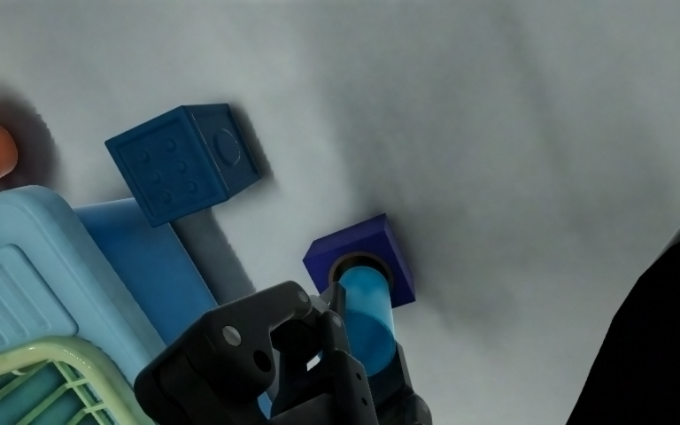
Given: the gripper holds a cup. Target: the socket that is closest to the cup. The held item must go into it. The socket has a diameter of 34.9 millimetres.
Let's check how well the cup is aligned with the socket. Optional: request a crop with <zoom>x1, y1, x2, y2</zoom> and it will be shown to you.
<zoom>290, 240, 420, 370</zoom>
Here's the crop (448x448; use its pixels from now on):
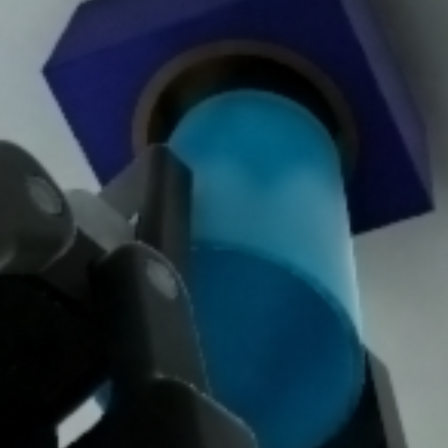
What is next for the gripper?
Shift the cup 2 mm to the left and 3 mm toward the viewer. Then guide it straight in.
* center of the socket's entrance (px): (243,142)
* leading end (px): (253,163)
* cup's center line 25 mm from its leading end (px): (239,244)
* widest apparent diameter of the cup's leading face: 173 px
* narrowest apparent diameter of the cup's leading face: 148 px
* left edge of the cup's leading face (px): (168,147)
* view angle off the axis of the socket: 29 deg
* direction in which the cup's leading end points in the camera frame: [0.15, -0.33, 0.93]
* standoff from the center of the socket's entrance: 1 mm
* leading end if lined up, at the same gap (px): (243,145)
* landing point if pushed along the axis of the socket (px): (253,161)
